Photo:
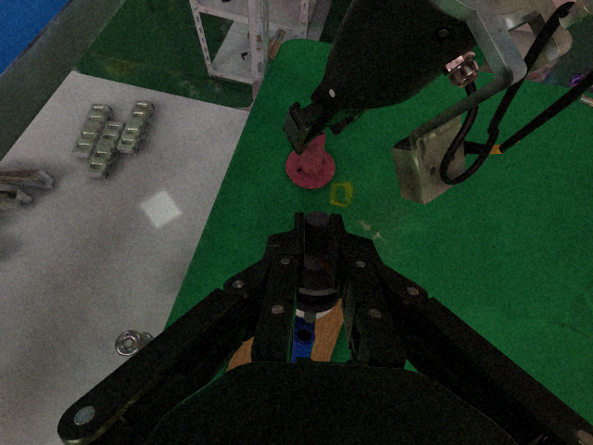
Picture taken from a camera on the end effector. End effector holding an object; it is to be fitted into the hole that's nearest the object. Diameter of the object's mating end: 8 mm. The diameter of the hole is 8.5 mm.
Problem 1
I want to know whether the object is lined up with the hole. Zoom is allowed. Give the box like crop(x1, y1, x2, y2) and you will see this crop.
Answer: crop(260, 260, 380, 380)
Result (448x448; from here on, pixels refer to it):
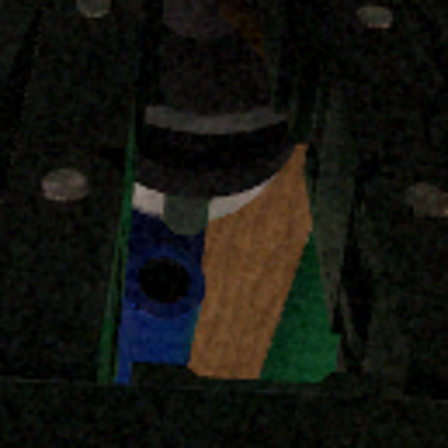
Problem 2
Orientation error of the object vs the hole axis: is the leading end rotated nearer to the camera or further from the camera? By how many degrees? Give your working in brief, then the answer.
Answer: Leading end at (185, 219)
30 mm back along its center line: (195, 97)
If it were straight, that would be at (211, 110)
The difference has a component of 9.3 px further from the camera
At about 4.8 px/mm, that's 9.3 / 4.8 = 1.9 mm
Its back end leans asin(1.9 / 30) = 4° that way, so its leading end points nearer to the camera
Answer: 4° nearer
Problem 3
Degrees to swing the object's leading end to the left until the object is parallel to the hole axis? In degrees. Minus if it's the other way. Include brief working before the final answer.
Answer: Leading end at (185, 219)
30 mm back along its center line: (195, 97)
If it were straight, that would be at (211, 110)
The difference has a component of 18.3 px to the left
At about 6.29 px/mm, that's 18.3 / 6.29 = 2.9 mm
Its back end leans asin(2.9 / 30) = 6° that way, so its leading end points to the right
Answer: 6
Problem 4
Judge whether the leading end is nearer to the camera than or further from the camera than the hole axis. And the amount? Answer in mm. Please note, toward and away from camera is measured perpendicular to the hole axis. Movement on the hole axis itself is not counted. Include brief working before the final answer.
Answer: Leading end at (185, 219), hole at (163, 280)
Gap along the axis ≈ 33.1 mm
Pushed straight in, it lands at (162, 319)
Its miss has a component of 38.3 px nearer to the camera
Scale that way ≈ 4.61 px/mm
Offset = 38.3 / 4.61 = 8.3 mm
Answer: 8.3 mm nearer
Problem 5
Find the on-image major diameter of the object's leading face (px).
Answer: 46
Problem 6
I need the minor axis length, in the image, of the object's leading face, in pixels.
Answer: 37
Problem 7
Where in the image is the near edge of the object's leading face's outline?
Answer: (181, 238)
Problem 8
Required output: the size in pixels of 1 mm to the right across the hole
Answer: 5.1
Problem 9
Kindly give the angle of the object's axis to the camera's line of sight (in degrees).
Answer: 39
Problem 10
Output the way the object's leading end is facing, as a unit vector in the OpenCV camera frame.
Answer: [-0.03, 0.83, 0.55]
